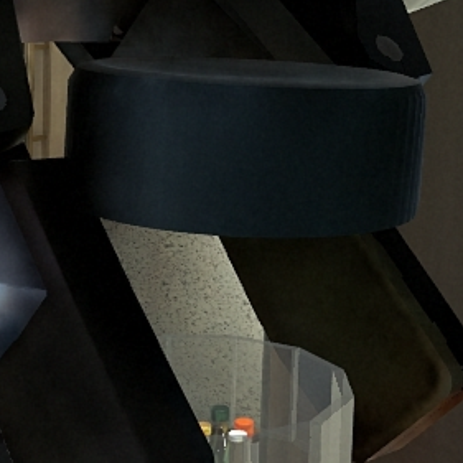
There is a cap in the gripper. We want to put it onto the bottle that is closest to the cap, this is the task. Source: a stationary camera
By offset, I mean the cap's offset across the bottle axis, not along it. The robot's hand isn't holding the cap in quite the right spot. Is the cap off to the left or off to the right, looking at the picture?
It's off to the right.
